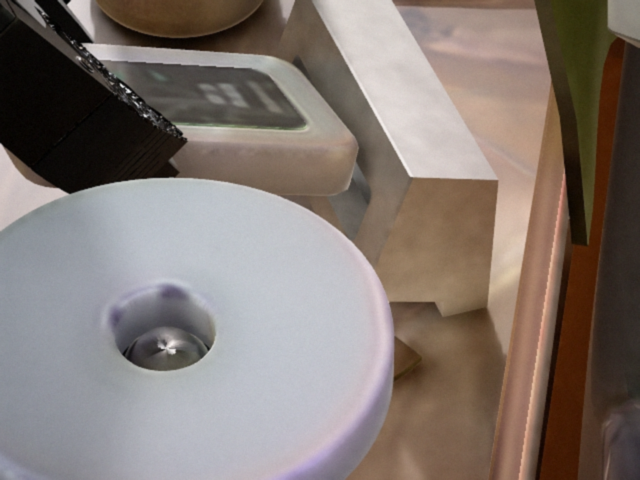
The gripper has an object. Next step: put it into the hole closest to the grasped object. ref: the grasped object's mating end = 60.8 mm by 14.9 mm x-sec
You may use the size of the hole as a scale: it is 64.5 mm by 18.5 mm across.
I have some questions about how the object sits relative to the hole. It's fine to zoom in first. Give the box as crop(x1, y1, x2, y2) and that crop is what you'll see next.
crop(50, 0, 440, 390)
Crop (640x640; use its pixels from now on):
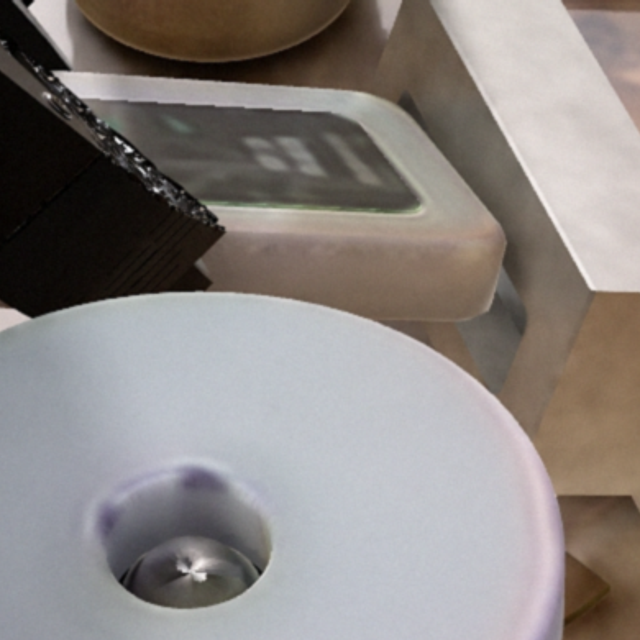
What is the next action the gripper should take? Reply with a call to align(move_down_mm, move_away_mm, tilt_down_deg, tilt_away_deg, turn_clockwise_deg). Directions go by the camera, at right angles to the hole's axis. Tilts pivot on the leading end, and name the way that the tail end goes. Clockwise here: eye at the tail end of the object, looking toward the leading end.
align(6.3, 0.9, 0, 0, 11)
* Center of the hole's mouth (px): x=449, y=240
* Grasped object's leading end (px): x=450, y=203
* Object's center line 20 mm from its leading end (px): x=344, y=198
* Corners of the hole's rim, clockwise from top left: x=404, y=84, x=531, y=319, x=496, y=403, x=373, y=167
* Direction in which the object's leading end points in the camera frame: [0.90, 0.02, 0.44]
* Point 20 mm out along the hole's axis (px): x=344, y=236
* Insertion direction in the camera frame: [0.89, 0.02, 0.45]
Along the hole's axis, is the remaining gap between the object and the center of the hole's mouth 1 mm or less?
Yes
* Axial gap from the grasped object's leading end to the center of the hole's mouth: 0.5 mm
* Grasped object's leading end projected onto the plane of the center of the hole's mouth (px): x=453, y=203
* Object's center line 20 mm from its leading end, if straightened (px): x=345, y=199
